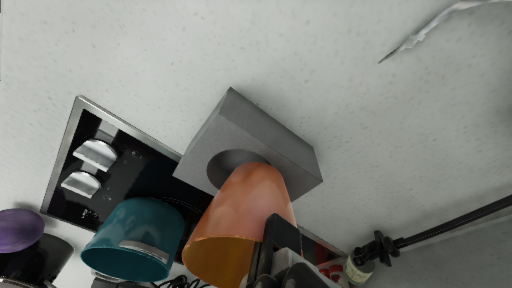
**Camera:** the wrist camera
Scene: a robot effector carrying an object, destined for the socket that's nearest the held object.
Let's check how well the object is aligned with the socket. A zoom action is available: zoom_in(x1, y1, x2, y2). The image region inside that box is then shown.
zoom_in(160, 88, 360, 288)
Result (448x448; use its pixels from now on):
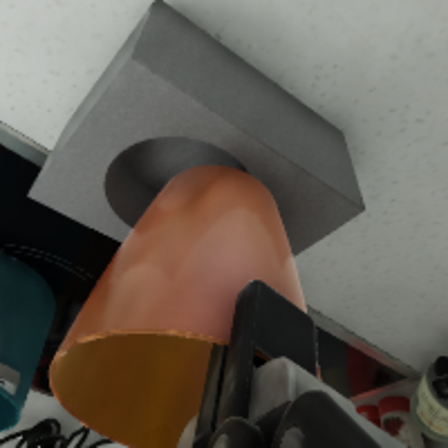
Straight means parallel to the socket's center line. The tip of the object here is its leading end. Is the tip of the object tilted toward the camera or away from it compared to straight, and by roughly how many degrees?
Away from the camera, 2°
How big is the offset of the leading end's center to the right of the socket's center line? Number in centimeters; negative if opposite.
1.70
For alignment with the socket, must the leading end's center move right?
no
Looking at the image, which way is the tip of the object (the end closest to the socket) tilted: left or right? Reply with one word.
right
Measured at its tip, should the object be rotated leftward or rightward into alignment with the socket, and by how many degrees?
Leftward, 5°
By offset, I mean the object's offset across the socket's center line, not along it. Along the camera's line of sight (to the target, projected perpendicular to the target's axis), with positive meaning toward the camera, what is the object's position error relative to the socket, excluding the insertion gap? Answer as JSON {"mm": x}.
{"mm": -2.5}
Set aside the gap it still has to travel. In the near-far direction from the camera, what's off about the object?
It's too far from the camera.
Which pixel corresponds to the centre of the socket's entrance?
(179, 195)
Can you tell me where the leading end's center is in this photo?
(218, 208)
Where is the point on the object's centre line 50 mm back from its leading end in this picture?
(200, 315)
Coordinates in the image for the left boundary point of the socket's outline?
(104, 187)
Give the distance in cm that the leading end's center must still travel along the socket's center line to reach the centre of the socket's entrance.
0.25 cm
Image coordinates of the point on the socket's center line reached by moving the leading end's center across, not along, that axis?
(179, 200)
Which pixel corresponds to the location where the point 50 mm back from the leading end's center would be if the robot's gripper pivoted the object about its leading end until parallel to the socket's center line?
(211, 320)
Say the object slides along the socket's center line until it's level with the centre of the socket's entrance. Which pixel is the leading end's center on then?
(218, 204)
